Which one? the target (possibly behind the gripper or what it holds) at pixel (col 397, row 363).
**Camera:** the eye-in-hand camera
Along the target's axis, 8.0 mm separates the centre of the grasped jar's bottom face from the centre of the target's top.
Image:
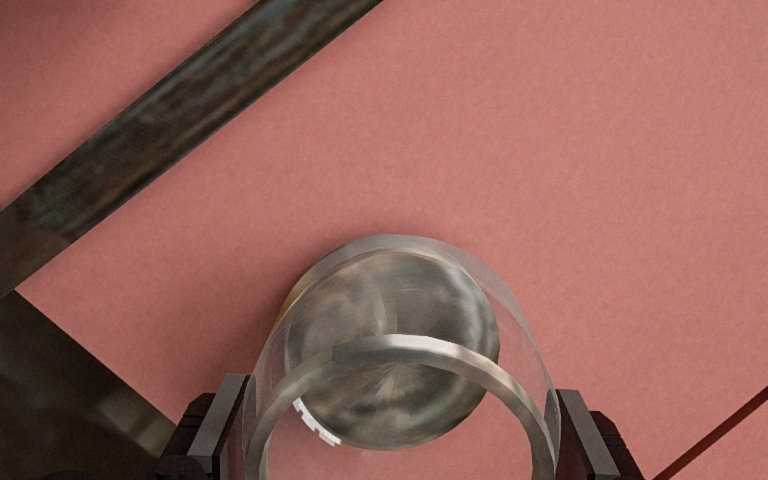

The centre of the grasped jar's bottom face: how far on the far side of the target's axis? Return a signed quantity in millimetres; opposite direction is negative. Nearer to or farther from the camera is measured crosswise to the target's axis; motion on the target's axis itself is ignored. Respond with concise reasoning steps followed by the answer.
Leading end at (401, 353), target at (397, 363)
Gap along the axis ≈ 8.0 mm
Pushed straight on, it lands at (396, 342)
Its miss has a component of 20.0 px nearer to the camera
Scale that way ≈ 2.88 px/mm
Offset = 20.0 / 2.88 = 6.9 mm
Answer: -6.9

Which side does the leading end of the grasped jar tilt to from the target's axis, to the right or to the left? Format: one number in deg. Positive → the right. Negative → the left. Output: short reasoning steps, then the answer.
Leading end at (401, 353)
50 mm back along its center line: (399, 452)
If it were straight, that would be at (438, 451)
The difference has a component of 36.9 px to the left
At about 4.39 px/mm, that's 36.9 / 4.39 = 8.4 mm
Its back end leans asin(8.4 / 50) = 10° that way, so its leading end points to the right
Answer: 10
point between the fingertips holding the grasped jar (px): (400, 410)
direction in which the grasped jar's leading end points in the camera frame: [0.03, -0.29, 0.96]
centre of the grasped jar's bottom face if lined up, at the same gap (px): (401, 375)
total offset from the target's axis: 7.3 mm
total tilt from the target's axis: 10°
